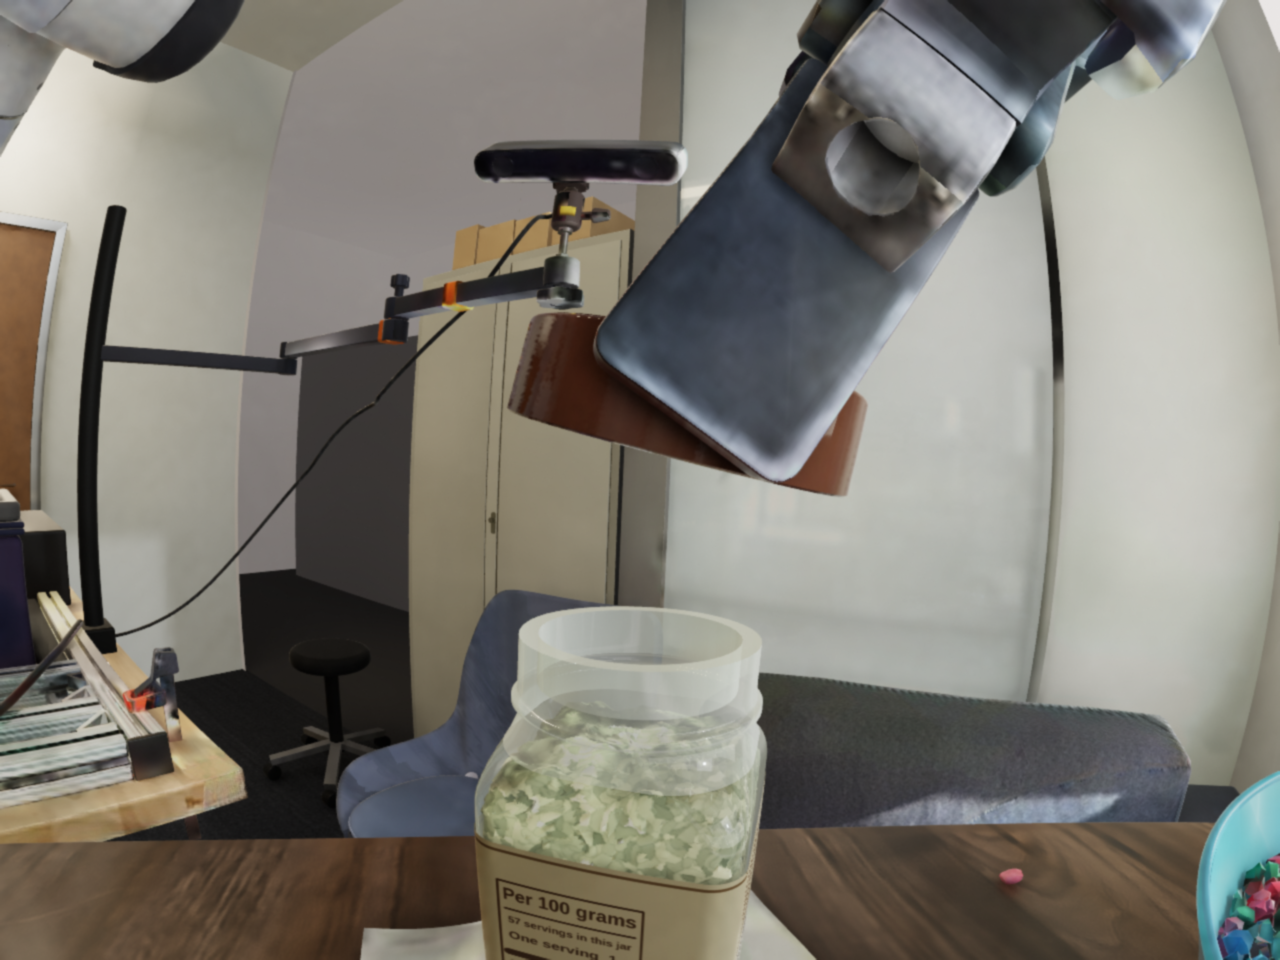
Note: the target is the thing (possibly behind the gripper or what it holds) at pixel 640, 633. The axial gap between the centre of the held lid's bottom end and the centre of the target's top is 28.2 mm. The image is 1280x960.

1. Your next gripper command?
Tilt the held lid's back end 11.8° left and 3.8° away from the camera, pivoting on its bottom. Shift the held lid 4.0 mm left and 14.5 mm away from the camera. Then slide it straight on.

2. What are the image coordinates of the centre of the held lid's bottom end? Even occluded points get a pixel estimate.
(677, 451)

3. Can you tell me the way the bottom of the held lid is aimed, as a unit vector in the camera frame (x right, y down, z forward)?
[-0.24, 0.96, 0.10]

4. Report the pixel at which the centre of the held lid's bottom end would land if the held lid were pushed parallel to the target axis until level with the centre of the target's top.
(667, 663)
